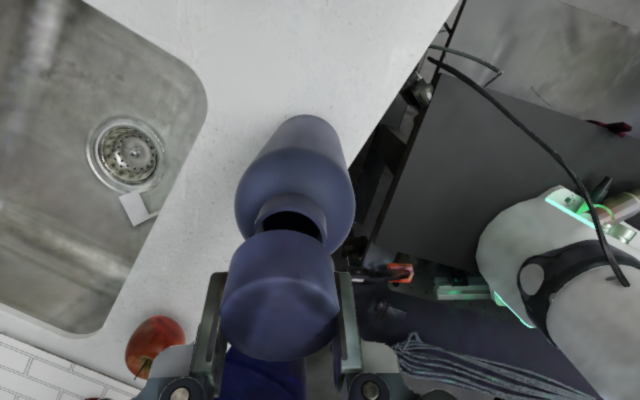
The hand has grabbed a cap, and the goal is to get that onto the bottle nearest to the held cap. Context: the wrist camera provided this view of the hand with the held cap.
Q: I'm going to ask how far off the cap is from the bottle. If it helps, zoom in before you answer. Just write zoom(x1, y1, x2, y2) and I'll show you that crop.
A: zoom(170, 150, 350, 330)
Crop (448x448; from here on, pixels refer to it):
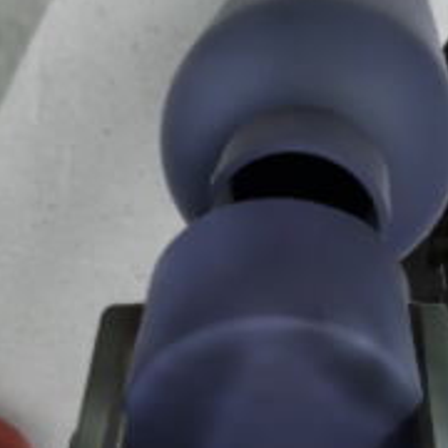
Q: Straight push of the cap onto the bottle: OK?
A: No. Swing the cap's back end 6° to the left and 11° nearer to the camera, pivoting on its leading end. Then slide it straight on.
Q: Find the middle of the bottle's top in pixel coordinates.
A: (294, 230)
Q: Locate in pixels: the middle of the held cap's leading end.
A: (280, 299)
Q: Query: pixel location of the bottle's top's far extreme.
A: (279, 313)
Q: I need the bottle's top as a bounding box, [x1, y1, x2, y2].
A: [199, 142, 389, 313]
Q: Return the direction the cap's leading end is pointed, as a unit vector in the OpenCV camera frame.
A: [-0.06, -0.52, 0.85]
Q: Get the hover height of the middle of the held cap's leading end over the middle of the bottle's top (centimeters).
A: 2.49
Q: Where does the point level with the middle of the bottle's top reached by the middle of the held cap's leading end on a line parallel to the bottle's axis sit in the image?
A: (293, 231)
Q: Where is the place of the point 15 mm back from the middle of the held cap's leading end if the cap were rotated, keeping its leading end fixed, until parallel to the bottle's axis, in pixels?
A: (270, 352)
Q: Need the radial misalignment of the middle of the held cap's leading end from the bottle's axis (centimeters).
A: 0.04
